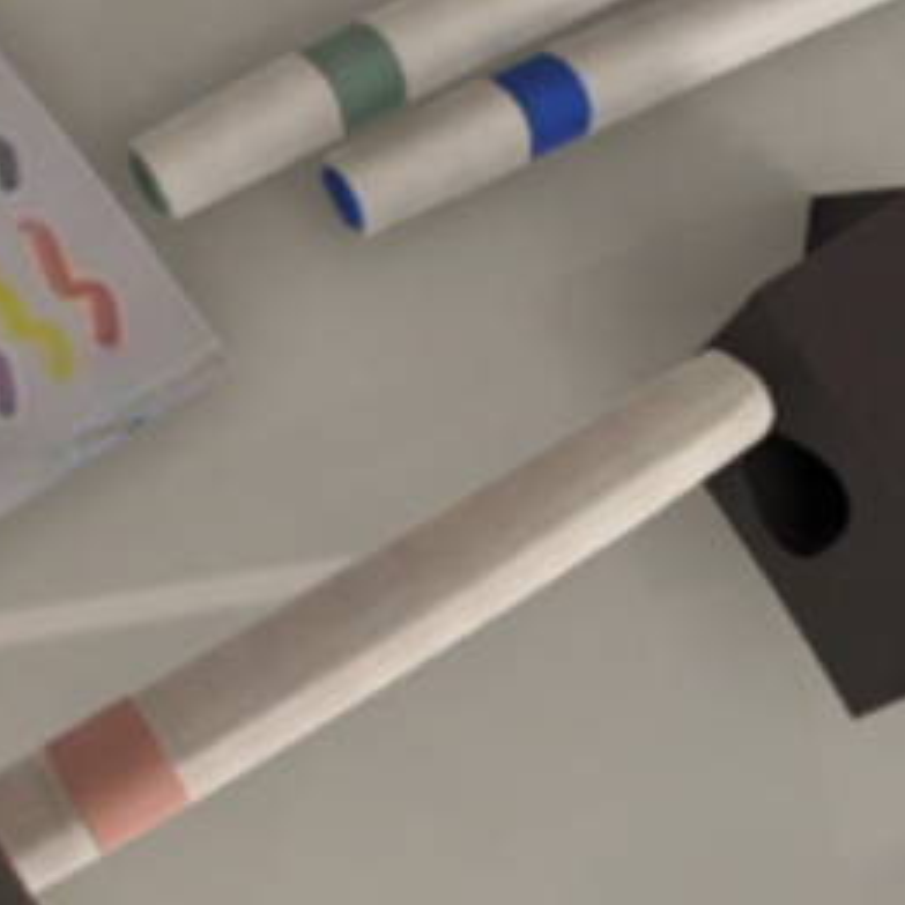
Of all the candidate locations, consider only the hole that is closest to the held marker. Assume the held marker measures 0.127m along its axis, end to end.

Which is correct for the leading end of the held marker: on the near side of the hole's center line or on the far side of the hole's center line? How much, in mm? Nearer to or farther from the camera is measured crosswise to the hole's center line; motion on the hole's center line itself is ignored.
14.6 mm to the near side
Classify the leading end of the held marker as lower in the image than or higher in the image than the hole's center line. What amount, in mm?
14.1 mm higher
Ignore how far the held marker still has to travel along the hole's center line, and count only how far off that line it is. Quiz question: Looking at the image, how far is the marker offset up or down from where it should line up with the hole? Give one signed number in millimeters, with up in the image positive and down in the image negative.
+14.1 mm
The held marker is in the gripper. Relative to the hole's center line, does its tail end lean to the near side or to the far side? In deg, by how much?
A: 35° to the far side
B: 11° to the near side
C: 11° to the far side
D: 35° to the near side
C
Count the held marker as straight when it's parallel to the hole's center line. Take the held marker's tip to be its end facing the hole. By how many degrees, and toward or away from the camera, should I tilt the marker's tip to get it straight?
11 degrees, away from the camera.
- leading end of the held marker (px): (742, 393)
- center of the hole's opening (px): (794, 494)
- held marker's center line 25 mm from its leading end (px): (594, 487)
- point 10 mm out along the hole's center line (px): (751, 528)
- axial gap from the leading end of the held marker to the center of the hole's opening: 10.9 mm
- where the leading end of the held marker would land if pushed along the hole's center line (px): (790, 359)
